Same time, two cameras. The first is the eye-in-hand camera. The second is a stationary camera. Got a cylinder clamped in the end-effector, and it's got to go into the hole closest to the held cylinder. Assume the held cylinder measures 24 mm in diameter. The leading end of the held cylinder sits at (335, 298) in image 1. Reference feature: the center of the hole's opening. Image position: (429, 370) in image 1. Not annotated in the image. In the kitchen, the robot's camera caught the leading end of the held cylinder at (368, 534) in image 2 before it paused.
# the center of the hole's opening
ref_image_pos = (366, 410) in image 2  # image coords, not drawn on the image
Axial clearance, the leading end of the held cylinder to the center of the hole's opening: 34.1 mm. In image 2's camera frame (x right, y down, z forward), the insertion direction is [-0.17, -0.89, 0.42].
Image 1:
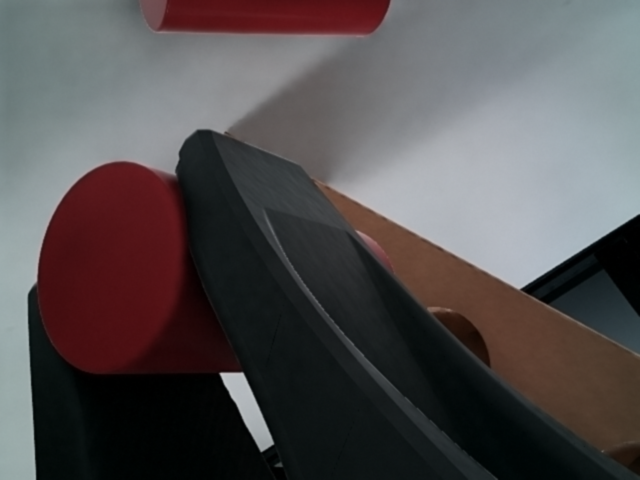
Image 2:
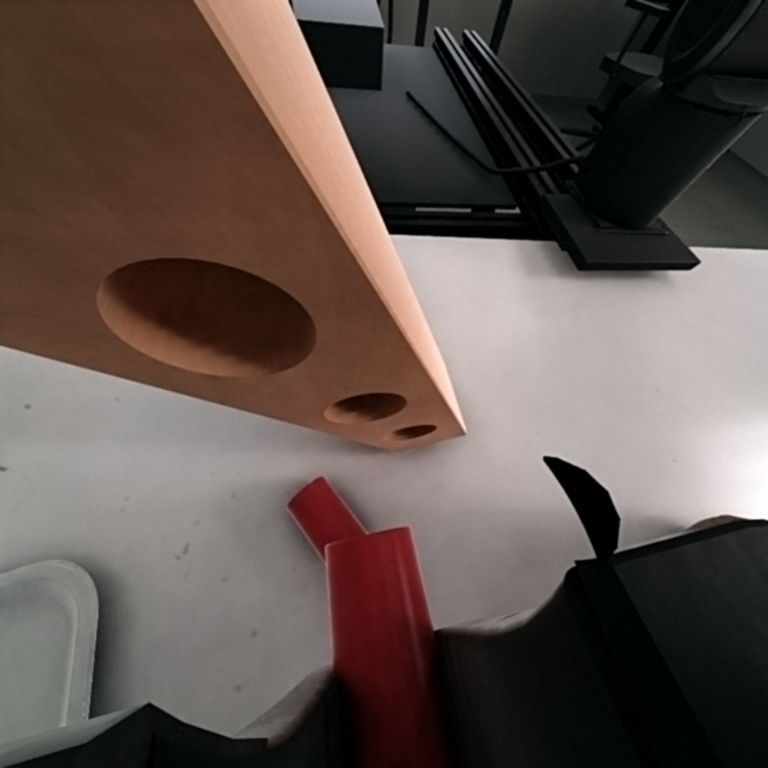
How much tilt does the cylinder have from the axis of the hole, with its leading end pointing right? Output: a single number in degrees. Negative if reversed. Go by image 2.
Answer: -1
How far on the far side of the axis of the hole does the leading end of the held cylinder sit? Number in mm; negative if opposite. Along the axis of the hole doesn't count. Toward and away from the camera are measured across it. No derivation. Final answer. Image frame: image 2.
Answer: 7.1
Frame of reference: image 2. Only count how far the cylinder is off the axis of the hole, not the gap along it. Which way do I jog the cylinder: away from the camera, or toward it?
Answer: toward
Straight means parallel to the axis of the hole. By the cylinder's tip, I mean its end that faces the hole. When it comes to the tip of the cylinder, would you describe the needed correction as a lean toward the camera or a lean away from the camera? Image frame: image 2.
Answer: Toward
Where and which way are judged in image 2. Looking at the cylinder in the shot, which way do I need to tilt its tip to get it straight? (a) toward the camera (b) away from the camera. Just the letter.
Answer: a
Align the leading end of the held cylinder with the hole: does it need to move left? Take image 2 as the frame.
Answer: no
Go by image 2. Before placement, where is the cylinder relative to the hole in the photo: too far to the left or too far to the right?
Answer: It's too far to the left.
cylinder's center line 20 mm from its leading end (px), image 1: (262, 288)
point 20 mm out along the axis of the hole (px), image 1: (378, 359)
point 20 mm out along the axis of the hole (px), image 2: (376, 476)
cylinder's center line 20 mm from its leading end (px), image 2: (382, 631)
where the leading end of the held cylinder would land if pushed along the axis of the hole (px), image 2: (353, 419)
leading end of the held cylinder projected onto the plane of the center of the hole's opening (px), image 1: (429, 329)
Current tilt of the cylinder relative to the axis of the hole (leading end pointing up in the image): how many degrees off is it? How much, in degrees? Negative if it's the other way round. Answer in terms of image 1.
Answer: 5
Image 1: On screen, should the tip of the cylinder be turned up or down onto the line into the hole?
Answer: down
